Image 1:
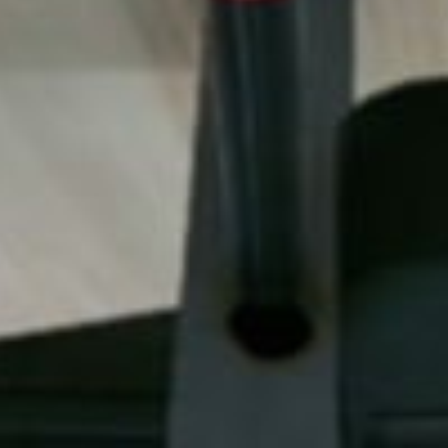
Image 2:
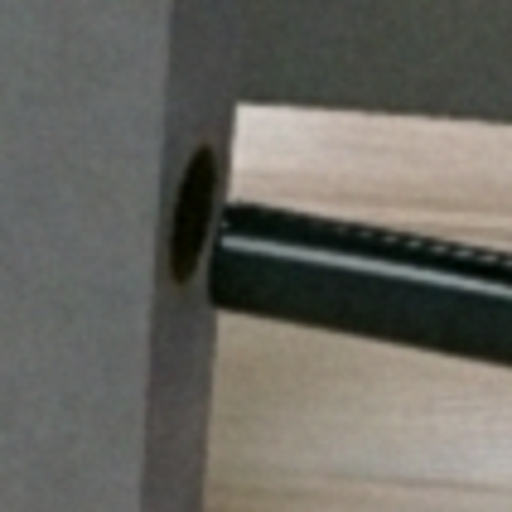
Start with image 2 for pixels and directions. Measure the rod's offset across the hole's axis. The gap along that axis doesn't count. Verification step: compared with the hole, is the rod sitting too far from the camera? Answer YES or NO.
YES
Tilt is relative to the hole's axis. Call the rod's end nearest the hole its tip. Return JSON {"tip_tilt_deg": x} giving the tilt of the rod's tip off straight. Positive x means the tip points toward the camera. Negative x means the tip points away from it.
{"tip_tilt_deg": 5}
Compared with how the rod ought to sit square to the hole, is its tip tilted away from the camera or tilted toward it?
Toward it
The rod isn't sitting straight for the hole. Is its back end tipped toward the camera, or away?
Away
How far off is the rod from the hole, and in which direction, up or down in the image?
3.3 mm down
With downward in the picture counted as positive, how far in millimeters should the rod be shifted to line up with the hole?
-3.3 mm
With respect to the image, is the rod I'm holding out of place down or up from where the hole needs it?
down
